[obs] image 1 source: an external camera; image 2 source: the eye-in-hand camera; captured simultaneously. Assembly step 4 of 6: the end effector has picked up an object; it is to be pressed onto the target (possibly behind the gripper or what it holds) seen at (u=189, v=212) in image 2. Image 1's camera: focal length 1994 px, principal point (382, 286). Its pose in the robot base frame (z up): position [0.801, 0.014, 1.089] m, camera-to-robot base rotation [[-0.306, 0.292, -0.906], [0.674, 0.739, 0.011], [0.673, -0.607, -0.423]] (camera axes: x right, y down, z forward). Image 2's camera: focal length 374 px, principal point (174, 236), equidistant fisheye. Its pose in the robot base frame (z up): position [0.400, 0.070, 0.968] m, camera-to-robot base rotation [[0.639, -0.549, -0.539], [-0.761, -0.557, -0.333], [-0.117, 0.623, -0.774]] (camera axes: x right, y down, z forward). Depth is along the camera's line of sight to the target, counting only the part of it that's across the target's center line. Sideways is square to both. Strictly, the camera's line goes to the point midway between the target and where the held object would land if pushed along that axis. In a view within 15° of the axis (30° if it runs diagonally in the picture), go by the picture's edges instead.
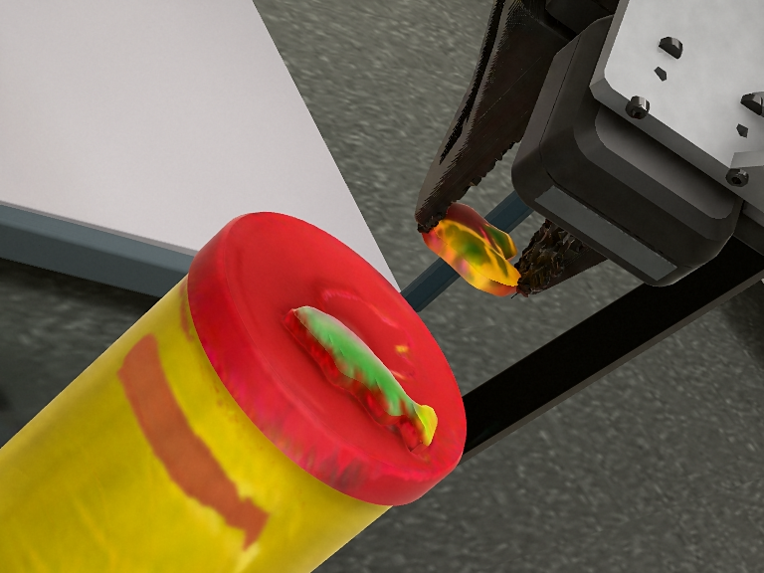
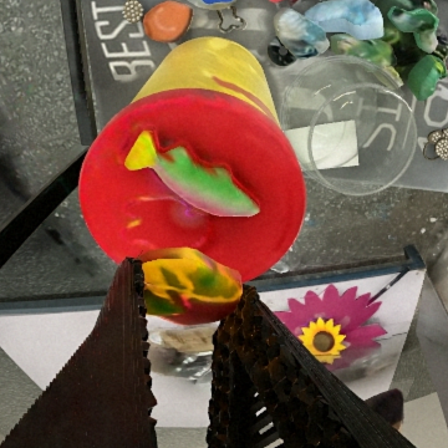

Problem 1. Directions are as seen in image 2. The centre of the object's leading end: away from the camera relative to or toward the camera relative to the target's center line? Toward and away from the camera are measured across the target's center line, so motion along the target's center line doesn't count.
Toward

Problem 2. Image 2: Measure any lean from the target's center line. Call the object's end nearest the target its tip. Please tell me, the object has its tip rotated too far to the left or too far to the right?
Too far to the left.

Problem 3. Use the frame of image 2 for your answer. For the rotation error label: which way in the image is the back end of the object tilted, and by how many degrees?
Right, 4°
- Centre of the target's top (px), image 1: (349, 338)
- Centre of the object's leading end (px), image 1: (467, 253)
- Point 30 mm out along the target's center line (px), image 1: (427, 268)
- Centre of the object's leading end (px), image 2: (182, 283)
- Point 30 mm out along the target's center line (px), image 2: (181, 268)
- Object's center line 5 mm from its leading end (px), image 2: (181, 297)
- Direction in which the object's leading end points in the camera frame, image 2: [0.05, -0.63, 0.78]
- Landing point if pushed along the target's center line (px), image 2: (194, 195)
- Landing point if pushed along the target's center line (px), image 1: (350, 357)

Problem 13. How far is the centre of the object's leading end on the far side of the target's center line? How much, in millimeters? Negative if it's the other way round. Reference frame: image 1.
-6.8
